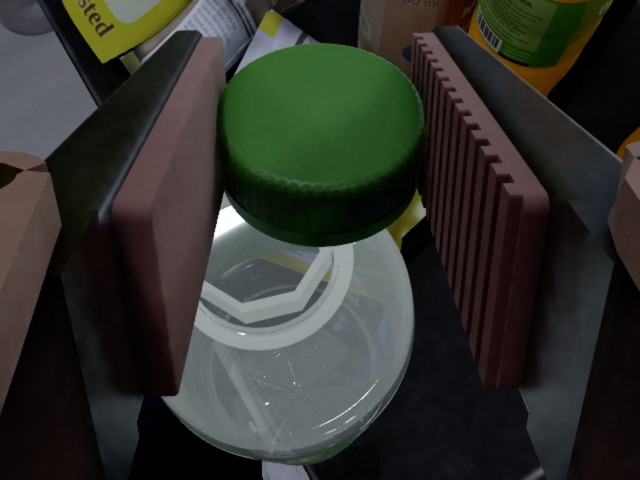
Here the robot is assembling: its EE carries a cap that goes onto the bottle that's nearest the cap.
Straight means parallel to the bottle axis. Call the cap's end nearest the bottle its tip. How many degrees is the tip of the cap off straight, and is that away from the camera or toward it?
17.2°, toward the camera
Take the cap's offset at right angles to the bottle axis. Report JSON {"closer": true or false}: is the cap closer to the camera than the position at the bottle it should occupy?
{"closer": false}
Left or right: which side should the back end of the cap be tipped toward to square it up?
Left
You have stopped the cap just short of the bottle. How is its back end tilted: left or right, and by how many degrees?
Right, 2.6°
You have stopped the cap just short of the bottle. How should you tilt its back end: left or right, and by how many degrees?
Left, 2.6°
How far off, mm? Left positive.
-11 mm
